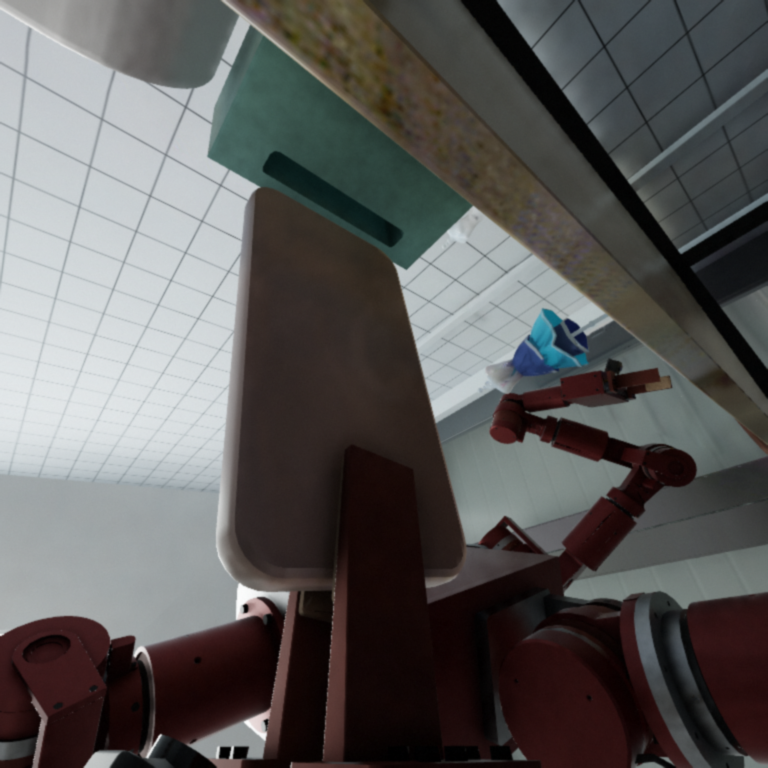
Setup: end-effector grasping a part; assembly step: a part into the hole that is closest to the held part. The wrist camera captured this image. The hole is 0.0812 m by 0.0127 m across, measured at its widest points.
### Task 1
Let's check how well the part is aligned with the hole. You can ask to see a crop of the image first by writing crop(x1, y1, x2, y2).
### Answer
crop(60, 120, 530, 590)
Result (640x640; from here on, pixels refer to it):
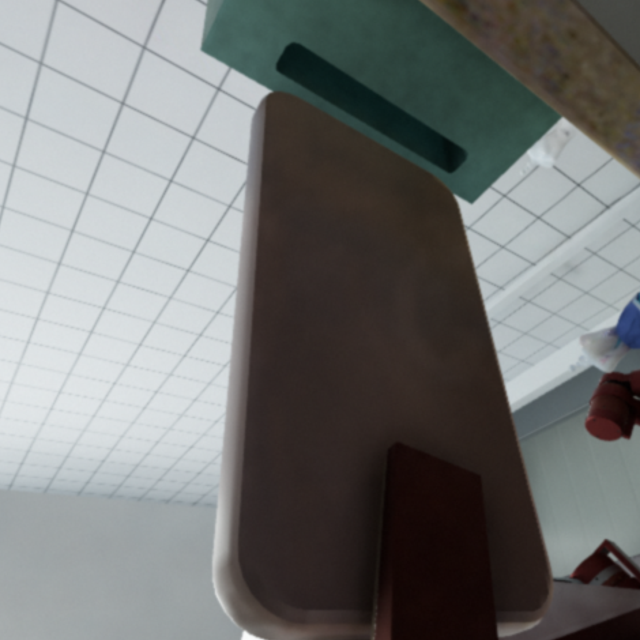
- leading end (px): (363, 147)
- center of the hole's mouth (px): (382, 115)
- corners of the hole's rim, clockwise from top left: (290, 38), (471, 154), (451, 174), (273, 68)
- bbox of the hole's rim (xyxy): [273, 38, 471, 174]
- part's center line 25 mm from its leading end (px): (368, 191)
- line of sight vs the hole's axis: 35 degrees
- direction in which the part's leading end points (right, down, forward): [-0.15, -0.81, 0.57]

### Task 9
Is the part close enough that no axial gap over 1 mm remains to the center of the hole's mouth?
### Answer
no
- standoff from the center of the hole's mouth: 14.2 mm
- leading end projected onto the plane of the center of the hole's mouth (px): (360, 123)

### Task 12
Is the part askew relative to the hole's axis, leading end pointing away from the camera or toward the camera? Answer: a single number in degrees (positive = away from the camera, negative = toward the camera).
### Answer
+4

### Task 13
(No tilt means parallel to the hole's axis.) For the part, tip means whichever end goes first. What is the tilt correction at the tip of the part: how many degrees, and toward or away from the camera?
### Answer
4° toward the camera

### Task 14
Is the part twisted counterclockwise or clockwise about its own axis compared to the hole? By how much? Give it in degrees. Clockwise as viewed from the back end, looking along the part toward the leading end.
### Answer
1 degree counterclockwise

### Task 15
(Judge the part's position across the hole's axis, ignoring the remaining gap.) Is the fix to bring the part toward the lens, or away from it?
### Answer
Toward the lens, 2.4 mm.

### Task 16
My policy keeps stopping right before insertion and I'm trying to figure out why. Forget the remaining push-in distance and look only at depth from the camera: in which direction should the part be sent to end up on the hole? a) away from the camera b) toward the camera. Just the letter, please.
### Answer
b
